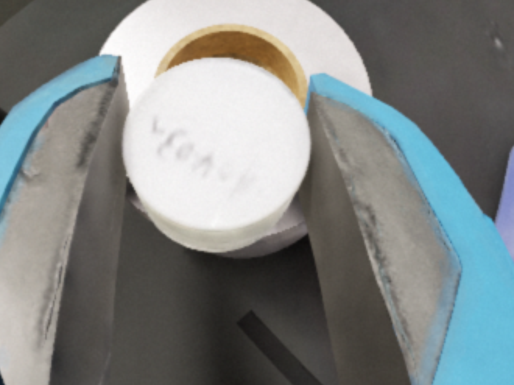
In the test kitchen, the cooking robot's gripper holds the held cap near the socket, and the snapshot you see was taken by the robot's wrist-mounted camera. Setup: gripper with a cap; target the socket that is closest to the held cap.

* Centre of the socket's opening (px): (230, 88)
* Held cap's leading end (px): (215, 172)
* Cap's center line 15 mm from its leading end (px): (216, 150)
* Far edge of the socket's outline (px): (230, 30)
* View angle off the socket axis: 26 deg
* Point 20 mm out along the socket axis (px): (232, 53)
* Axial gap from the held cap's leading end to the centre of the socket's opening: 6 mm
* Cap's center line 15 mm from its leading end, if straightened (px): (215, 157)
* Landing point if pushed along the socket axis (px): (216, 177)
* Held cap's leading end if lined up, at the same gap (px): (230, 79)
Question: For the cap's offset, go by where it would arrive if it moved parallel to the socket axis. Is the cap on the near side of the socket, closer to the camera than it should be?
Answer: Yes
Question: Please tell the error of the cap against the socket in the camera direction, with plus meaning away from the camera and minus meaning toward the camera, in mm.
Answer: -27 mm
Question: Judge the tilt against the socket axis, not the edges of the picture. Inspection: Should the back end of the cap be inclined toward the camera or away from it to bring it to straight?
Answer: The back end should be inclined 6° toward the camera.
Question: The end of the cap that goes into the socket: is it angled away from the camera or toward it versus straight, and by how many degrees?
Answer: Toward the camera, 6°
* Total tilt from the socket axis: 6 deg
